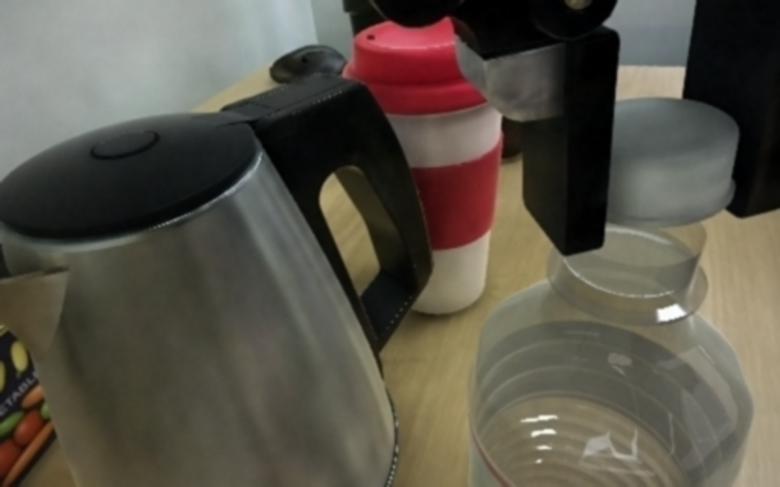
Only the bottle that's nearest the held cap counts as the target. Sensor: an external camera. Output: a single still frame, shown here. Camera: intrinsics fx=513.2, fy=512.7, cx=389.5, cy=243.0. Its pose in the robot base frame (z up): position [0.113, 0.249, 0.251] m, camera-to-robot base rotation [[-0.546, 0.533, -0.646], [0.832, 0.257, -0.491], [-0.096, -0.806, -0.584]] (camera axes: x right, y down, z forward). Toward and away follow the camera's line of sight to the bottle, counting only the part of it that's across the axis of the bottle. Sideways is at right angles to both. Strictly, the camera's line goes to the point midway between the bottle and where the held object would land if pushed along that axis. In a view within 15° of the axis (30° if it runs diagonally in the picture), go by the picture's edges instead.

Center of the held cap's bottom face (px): (641, 185)
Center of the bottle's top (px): (626, 255)
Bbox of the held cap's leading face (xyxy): [559, 150, 733, 229]
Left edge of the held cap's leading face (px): (561, 179)
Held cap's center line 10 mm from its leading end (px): (647, 135)
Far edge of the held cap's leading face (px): (649, 150)
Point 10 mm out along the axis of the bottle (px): (635, 214)
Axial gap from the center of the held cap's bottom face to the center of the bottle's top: 15.1 mm
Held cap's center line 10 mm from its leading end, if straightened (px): (652, 135)
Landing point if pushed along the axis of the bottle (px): (627, 249)
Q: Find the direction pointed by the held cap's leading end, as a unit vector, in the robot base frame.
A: [-0.03, 0.07, -1.00]
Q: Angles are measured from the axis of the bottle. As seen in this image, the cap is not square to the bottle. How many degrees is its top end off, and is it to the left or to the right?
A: 4 degrees, to the left
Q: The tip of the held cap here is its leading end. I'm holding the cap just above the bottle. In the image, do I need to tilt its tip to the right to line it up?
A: No
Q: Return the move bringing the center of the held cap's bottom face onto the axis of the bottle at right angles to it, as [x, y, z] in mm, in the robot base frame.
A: [2.2, 0.4, 0.0]
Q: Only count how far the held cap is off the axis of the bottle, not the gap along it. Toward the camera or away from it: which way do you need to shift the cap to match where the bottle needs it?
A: Toward
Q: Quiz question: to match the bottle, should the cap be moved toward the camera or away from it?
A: Toward it
